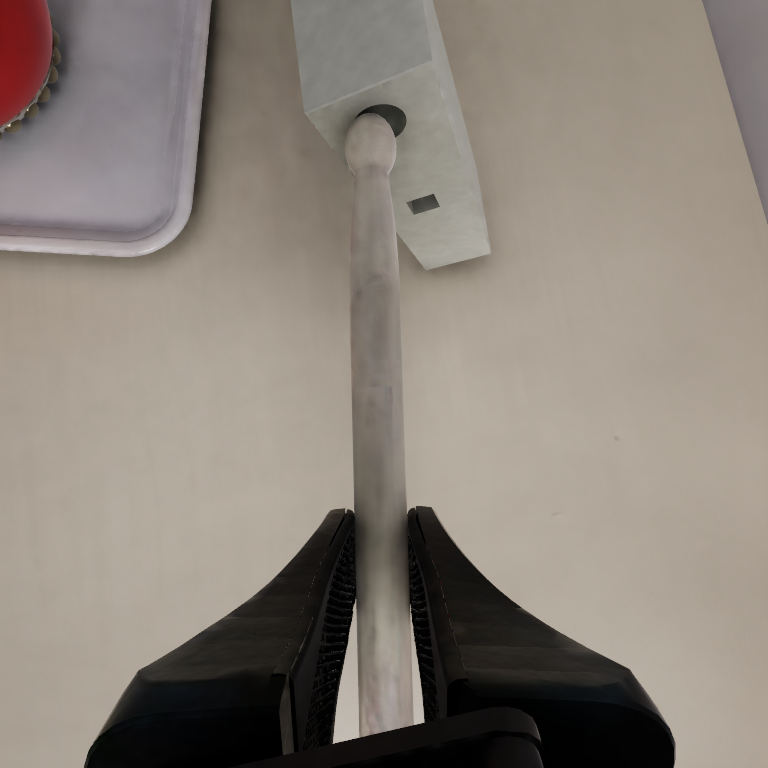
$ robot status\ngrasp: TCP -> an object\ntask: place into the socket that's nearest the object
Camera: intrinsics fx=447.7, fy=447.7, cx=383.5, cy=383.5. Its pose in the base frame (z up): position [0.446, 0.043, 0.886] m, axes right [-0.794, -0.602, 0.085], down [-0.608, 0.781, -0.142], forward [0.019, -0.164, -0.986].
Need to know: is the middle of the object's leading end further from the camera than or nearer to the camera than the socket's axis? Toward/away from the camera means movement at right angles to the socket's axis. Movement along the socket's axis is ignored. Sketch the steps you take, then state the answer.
Leading end at (369, 117), socket at (379, 124)
Gap along the axis ≈ 0.5 mm
Pushed straight in, it lands at (369, 115)
Its miss has a component of 10.7 px nearer to the camera
Scale that way ≈ 2.42 px/mm
Offset = 10.7 / 2.42 = 4.4 mm
Answer: Nearer
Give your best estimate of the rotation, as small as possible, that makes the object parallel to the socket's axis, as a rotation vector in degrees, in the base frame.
[2, 2, 6]
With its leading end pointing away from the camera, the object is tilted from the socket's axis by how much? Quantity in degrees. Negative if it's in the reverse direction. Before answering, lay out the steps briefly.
Leading end at (369, 117)
50 mm back along its center line: (374, 286)
If it were straight, that would be at (393, 282)
The difference has a component of 2.5 px further from the camera
At about 1.26 px/mm, that's 2.5 / 1.26 = 2.0 mm
Its rear end leans asin(2.0 / 50) = 2° that way, so its leading end points nearer to the camera
Answer: -2
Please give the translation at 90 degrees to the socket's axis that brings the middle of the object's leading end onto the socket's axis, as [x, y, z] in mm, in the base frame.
[-2.2, -2.2, -4.0]
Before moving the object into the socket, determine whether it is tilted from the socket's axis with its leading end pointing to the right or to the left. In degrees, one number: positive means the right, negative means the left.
6
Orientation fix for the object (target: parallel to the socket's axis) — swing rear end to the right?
Yes
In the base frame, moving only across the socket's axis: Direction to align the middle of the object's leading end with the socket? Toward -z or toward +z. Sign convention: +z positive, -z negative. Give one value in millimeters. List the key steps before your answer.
Move to the right ≈ 2.5 mm, along [-0.70, -0.70, 0.17]
Move further from the camera ≈ 4.4 mm, along [-0.12, -0.12, -0.99]
z: 2.5 × 0.17 + 4.4 × -0.99 = -3.9 mm
Answer: -3.9
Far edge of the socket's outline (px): (381, 142)
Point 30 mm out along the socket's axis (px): (393, 218)
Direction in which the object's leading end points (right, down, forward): [-0.03, -1.00, 0.08]
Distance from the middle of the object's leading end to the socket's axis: 5.1 mm
